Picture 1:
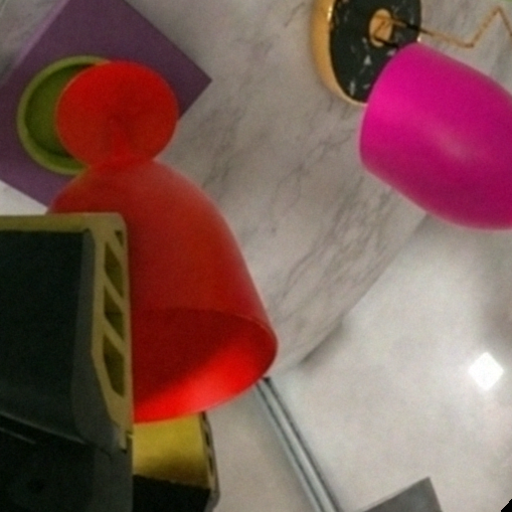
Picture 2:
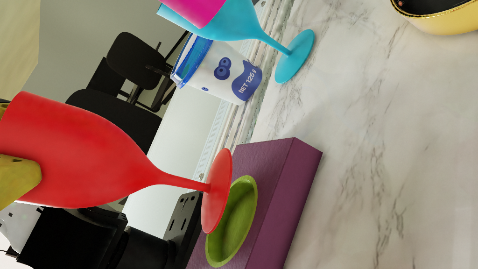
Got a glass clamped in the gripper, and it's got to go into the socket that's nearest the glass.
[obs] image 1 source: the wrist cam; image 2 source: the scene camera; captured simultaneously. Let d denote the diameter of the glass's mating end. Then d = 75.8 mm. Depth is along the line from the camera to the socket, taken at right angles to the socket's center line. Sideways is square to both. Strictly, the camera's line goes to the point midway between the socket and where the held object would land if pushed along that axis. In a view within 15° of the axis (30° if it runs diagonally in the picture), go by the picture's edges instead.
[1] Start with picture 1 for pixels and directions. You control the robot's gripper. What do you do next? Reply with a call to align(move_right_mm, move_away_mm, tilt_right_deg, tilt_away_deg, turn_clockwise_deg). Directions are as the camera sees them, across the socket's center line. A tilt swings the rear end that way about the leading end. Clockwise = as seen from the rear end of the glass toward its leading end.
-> align(-19.7, 0.4, 12, 1, 0)
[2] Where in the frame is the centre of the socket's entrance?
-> (82, 119)
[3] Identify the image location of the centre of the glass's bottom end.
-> (117, 119)
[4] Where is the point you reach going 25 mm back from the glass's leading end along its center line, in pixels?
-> (119, 140)
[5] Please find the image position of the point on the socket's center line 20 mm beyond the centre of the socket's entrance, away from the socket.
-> (87, 131)
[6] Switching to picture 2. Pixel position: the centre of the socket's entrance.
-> (229, 219)
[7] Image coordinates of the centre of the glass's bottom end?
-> (216, 190)
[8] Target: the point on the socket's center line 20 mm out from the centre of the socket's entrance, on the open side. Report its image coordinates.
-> (211, 211)
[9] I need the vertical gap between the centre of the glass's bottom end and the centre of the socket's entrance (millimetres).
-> 25.3 mm
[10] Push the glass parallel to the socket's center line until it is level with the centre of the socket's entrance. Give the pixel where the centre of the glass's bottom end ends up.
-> (240, 201)
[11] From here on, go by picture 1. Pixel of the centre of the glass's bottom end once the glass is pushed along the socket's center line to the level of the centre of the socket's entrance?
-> (107, 104)
